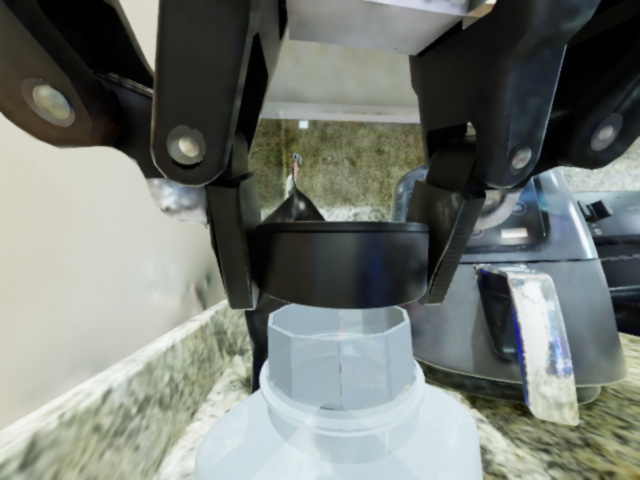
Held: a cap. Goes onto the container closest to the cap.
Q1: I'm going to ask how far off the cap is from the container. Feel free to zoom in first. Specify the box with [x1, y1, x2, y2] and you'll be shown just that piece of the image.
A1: [200, 130, 530, 460]
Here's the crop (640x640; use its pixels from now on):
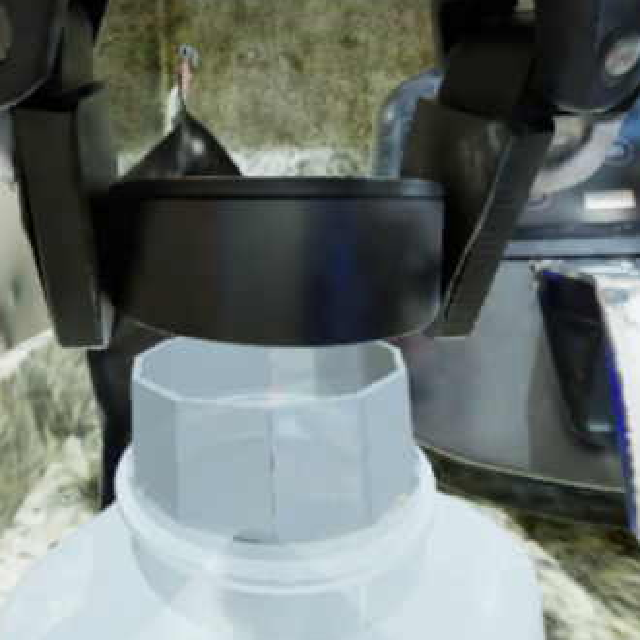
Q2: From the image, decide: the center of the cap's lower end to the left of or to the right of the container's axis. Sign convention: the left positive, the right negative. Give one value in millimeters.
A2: -1.1
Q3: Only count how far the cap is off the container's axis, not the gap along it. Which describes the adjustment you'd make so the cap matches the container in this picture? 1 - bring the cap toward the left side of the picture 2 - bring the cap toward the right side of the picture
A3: 1
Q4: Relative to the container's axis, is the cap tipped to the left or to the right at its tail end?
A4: right
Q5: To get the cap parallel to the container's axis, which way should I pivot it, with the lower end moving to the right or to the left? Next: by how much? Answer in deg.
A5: right, 3°
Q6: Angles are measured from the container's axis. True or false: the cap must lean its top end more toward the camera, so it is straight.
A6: False
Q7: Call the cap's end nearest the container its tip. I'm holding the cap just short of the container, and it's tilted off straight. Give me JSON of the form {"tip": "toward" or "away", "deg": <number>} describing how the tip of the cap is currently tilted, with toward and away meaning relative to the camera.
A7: {"tip": "away", "deg": 6}
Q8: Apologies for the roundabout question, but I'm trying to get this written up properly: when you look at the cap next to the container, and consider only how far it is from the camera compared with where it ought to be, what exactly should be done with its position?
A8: Move it farther from the camera
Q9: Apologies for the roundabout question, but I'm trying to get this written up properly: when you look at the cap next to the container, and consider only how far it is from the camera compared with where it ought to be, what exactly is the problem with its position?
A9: It's too close to the camera
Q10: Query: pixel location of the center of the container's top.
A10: (264, 352)
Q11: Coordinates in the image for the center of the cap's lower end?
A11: (266, 291)
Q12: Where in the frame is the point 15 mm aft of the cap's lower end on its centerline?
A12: (267, 208)
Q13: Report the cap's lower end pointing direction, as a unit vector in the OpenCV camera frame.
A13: [0.00, 1.00, 0.03]
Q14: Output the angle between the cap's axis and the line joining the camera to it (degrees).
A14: 77°
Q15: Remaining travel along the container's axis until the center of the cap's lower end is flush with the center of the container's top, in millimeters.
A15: 11.9 mm
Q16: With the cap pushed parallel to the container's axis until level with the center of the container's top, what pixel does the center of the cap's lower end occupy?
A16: (270, 358)
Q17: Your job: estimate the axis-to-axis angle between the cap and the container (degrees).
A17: 7°
